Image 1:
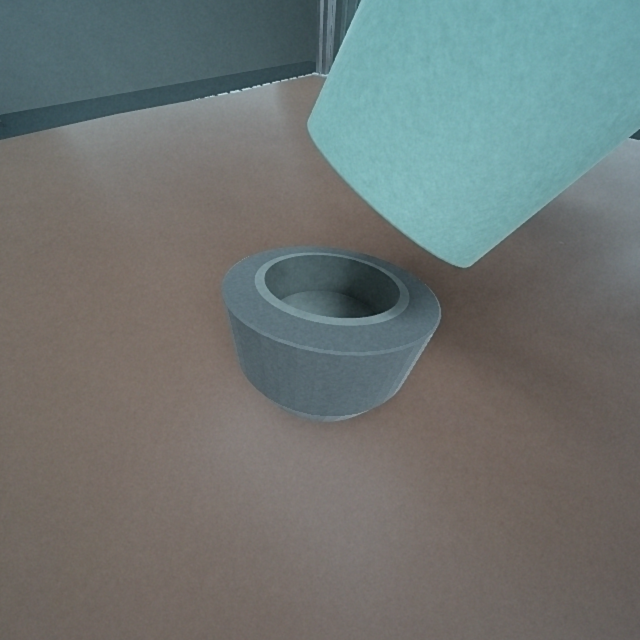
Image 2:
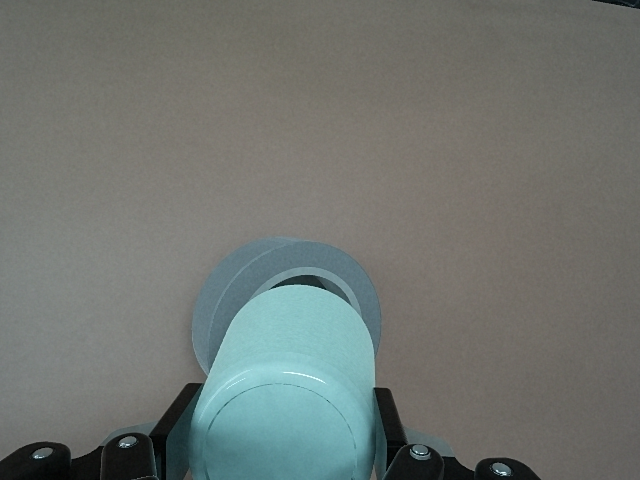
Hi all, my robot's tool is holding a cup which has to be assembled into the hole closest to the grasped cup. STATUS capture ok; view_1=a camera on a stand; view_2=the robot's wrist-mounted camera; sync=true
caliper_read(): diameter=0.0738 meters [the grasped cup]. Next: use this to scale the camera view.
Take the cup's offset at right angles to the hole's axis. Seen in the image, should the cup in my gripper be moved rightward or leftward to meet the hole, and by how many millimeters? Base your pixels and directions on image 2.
Rightward, 23.1 mm
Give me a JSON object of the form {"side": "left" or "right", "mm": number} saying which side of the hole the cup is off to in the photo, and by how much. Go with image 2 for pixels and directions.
{"side": "left", "mm": 23.1}
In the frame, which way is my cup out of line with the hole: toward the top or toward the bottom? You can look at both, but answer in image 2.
top
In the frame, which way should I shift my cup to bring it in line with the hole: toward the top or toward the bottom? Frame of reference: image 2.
bottom
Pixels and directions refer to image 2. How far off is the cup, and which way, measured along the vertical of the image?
4.1 mm toward the top
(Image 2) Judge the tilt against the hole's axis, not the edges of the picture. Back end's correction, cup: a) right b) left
a
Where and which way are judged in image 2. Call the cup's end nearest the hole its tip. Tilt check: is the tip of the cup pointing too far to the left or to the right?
right
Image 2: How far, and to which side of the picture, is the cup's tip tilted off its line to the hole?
28° to the right
